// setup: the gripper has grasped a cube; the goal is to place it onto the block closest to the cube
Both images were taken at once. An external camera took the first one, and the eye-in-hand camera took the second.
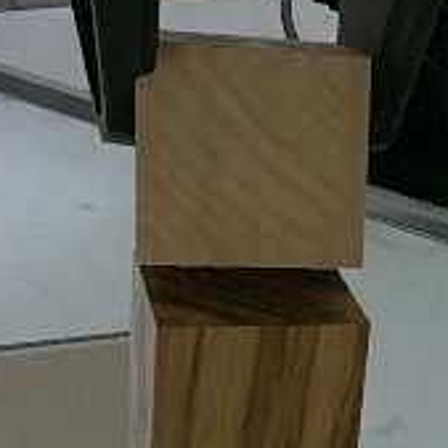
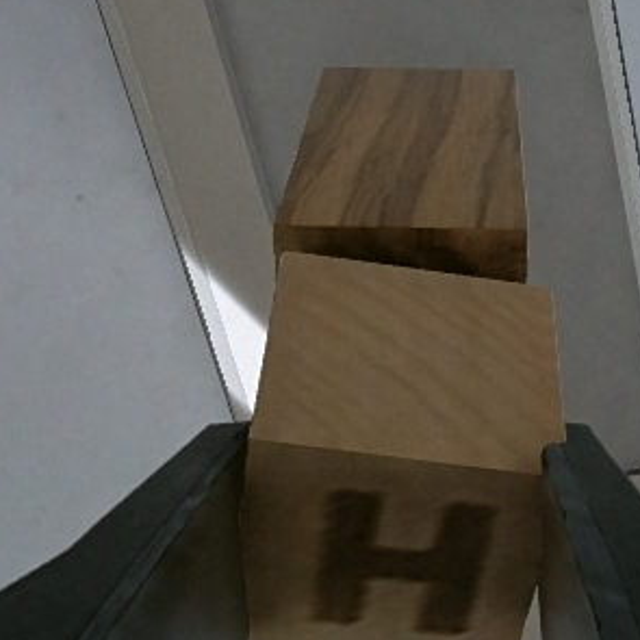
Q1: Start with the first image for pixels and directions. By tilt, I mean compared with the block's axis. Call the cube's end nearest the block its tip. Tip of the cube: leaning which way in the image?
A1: Right

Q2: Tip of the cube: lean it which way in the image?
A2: Left

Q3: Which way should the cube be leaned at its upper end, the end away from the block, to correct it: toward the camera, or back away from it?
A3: Toward the camera

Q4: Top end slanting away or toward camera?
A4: away

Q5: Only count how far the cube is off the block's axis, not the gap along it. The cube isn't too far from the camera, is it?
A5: Yes, it is.
